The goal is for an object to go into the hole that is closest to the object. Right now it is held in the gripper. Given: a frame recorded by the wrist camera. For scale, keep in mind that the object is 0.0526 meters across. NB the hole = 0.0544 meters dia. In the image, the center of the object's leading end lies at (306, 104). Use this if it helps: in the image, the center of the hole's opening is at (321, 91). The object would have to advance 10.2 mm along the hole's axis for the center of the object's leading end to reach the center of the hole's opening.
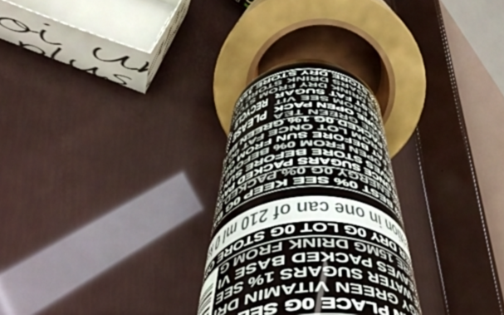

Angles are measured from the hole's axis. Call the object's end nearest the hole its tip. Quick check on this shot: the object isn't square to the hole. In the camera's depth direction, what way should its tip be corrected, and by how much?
Away from the camera, 19°
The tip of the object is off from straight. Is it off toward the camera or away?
toward
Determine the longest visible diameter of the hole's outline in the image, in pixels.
138
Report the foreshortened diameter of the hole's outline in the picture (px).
129
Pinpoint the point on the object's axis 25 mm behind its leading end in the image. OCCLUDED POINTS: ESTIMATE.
(307, 154)
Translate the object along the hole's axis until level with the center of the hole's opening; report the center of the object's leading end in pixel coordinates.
(307, 94)
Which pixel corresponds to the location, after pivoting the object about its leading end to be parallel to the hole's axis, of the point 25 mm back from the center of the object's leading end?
(306, 133)
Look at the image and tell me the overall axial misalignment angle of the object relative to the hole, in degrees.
19
